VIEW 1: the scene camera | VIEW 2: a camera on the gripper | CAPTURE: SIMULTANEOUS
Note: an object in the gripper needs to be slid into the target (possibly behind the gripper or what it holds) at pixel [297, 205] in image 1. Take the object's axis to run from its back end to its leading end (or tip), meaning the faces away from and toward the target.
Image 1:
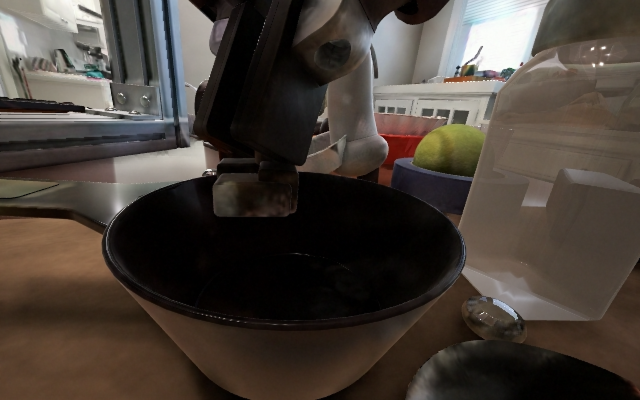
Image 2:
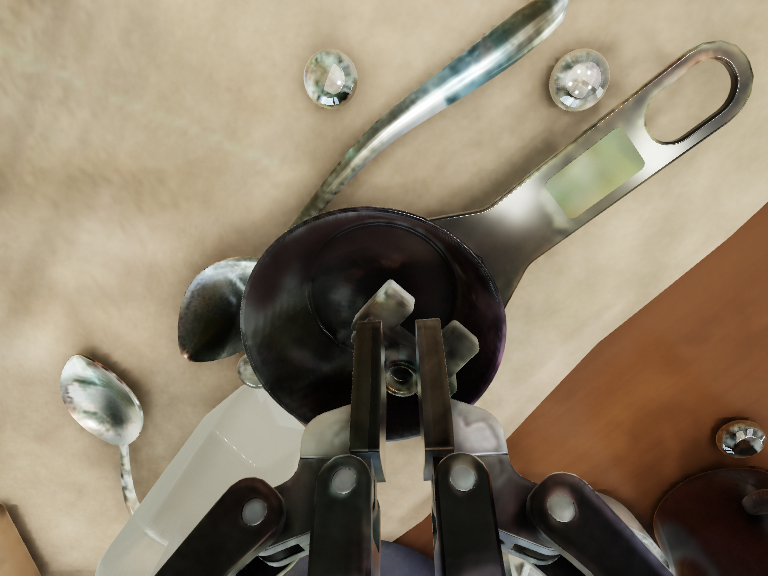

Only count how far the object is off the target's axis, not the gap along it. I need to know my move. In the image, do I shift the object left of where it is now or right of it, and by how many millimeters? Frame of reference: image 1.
Right of it, 13.5 mm
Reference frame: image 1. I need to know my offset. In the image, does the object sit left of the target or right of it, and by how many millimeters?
Left of it, 13.5 mm
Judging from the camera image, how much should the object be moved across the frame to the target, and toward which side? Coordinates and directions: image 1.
13.5 mm toward the right
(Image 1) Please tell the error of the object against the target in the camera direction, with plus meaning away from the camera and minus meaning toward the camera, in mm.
+9.1 mm
